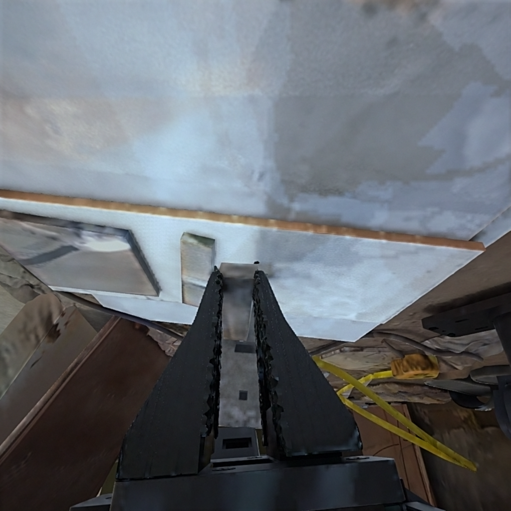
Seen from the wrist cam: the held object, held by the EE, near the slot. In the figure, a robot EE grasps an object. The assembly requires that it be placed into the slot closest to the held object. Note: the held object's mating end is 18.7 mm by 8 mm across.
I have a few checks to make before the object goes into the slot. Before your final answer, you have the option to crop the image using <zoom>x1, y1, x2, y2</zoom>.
<zoom>170, 280, 270, 380</zoom>
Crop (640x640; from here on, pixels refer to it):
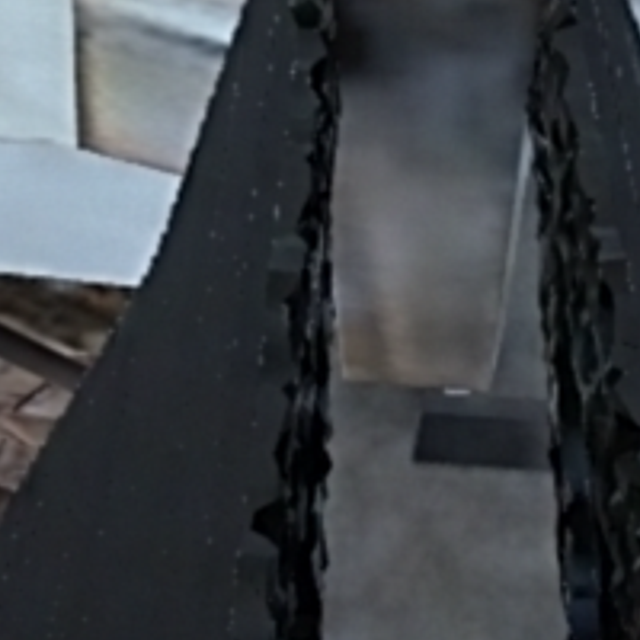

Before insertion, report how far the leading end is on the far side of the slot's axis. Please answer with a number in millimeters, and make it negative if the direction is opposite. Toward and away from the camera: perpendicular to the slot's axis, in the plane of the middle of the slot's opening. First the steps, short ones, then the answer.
Leading end at [423, 355], slot at [490, 431]
Gap along the axis ≈ 4.7 mm
Pushed straight in, it lands at [422, 367]
Its miss has a component of 56.8 px further from the camera
Scale that way ≈ 8.2 px/mm
Offset = 56.8 / 8.2 = 6.9 mm
So: +6.9

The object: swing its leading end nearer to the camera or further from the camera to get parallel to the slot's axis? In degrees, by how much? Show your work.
Leading end at [423, 355]
50 mm back along its center line: [425, 211]
If it were straight, that would be at [431, 206]
The difference has a component of 5.5 px nearer to the camera
At about 9.71 px/mm, that's 5.5 / 9.71 = 0.6 mm
Its rear end leans asin(0.6 / 50) = 1° that way, so its leading end points further from the camera
So: nearer, 1 deg

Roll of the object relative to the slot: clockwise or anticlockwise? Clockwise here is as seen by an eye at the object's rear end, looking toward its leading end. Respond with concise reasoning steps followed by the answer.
Across its leading end, its midline runs from [347, 346] to [499, 364]
Matched to the slot, that would run from [347, 350] to [499, 361]
So it's rolled about 3° clockwise
So: clockwise

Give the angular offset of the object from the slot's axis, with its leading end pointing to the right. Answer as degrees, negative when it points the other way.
+1

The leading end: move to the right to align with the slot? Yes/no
yes

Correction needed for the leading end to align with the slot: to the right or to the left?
right

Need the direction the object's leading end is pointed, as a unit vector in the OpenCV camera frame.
[-0.06, 0.53, 0.85]

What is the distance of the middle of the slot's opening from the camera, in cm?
22.8 cm

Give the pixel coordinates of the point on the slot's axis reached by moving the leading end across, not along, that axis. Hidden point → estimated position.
[491, 421]

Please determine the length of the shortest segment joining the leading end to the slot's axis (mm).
11.5 mm
